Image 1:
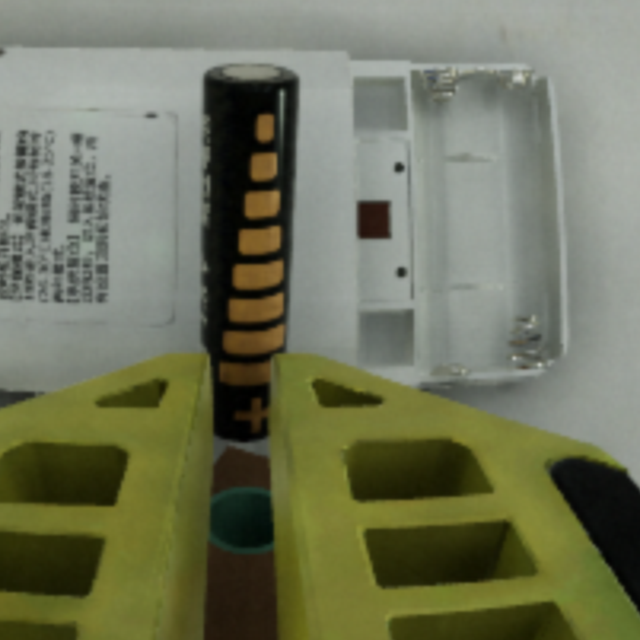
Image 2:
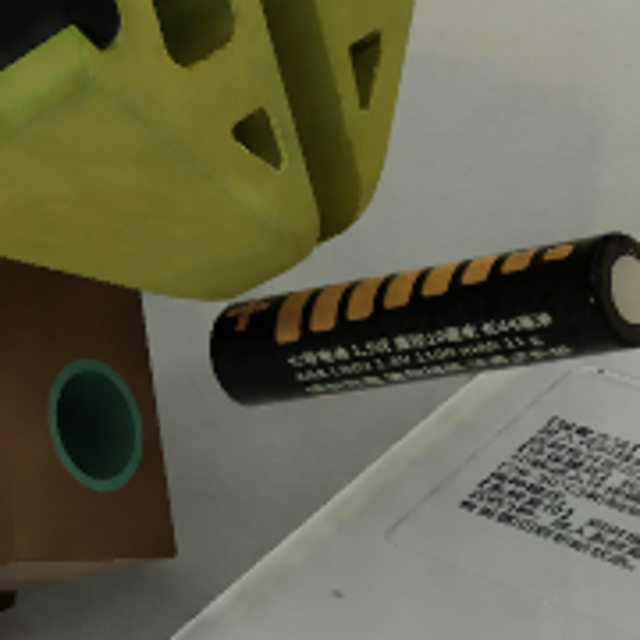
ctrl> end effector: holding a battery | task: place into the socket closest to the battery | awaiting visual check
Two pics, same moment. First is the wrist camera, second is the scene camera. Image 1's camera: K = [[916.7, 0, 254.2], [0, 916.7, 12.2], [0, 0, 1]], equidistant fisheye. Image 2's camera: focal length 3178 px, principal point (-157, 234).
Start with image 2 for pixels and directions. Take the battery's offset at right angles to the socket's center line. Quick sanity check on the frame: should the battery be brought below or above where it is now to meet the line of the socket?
Below

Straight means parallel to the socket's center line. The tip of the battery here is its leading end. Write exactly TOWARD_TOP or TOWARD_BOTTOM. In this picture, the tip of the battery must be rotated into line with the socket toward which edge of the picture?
TOWARD_BOTTOM

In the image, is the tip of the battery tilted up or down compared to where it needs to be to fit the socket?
up

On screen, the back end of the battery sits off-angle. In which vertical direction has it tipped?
Down
